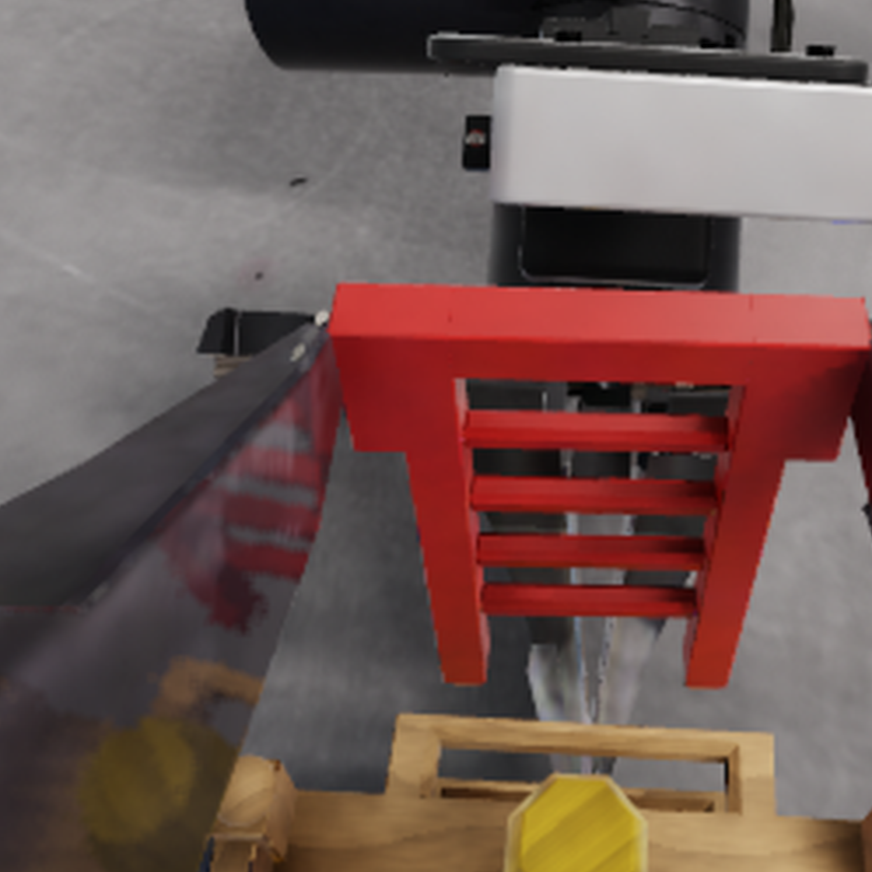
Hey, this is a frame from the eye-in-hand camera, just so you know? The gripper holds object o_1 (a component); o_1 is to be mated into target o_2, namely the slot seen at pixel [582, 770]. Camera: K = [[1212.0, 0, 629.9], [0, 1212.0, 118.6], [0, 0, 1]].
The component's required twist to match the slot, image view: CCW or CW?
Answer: CW
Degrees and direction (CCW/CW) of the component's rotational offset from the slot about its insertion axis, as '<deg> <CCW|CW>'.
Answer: 1.8 CCW
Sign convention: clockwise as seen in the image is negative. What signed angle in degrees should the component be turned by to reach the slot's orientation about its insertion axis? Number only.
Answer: -1.8
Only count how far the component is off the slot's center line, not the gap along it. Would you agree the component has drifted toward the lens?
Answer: No
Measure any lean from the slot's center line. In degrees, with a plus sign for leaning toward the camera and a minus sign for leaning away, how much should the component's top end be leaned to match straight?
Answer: +3.0°
